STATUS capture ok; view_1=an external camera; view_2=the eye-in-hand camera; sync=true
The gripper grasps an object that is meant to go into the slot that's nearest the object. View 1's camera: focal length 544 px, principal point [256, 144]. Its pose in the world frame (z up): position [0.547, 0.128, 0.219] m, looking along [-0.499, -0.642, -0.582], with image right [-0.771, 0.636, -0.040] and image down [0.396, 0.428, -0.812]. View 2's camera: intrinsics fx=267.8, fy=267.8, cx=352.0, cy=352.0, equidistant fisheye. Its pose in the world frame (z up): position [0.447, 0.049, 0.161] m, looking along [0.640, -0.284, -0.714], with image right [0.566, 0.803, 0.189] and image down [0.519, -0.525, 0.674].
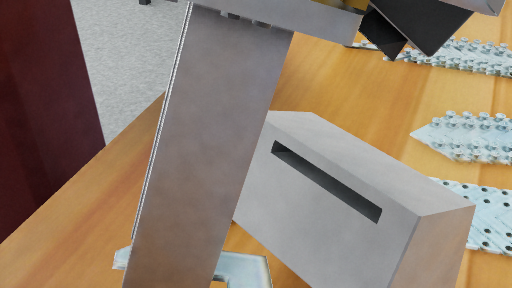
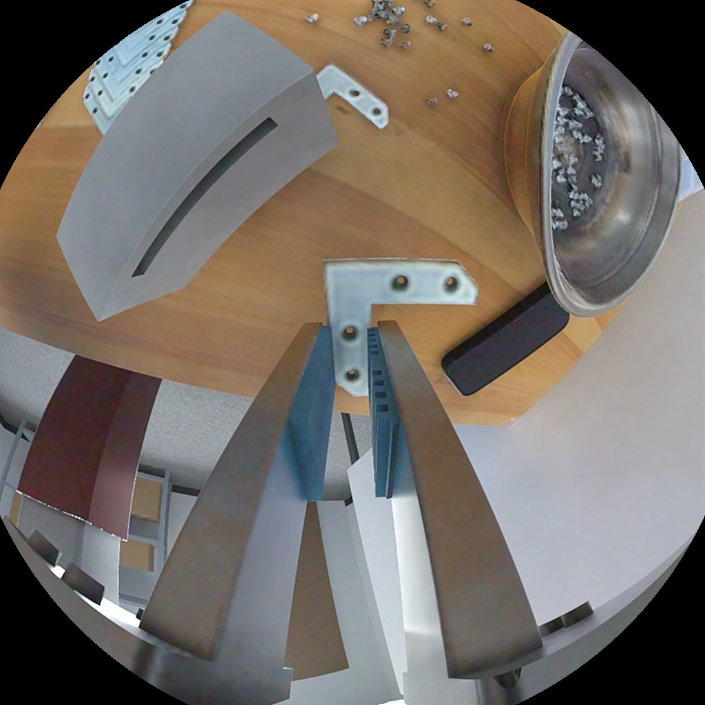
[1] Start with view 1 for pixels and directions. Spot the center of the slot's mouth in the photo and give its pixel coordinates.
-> [321, 178]
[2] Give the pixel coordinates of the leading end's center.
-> [266, 258]
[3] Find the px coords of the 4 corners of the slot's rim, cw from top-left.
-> [274, 139], [383, 209], [376, 224], [270, 152]
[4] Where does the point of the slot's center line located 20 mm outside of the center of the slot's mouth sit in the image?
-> [283, 182]
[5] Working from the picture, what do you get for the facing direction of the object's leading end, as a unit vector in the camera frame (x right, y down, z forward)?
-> [0.61, -0.17, 0.77]
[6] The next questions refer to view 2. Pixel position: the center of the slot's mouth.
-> [189, 202]
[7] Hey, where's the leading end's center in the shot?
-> [323, 259]
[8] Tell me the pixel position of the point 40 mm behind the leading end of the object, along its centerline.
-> [419, 349]
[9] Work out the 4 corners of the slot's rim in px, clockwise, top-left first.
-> [270, 115], [278, 125], [144, 274], [130, 278]
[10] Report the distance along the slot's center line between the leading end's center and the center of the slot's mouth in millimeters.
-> 31.2 mm
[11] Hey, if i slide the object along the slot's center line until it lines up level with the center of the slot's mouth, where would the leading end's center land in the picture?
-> [258, 179]
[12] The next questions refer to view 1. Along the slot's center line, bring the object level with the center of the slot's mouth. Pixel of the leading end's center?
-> [328, 243]
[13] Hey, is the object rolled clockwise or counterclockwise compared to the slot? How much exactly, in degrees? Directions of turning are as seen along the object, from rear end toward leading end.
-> Counterclockwise, 0.7°
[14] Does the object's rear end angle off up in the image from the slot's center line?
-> No
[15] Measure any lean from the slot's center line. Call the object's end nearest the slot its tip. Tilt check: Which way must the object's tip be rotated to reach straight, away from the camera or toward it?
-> The tip must be rotated 5.3° toward the camera.
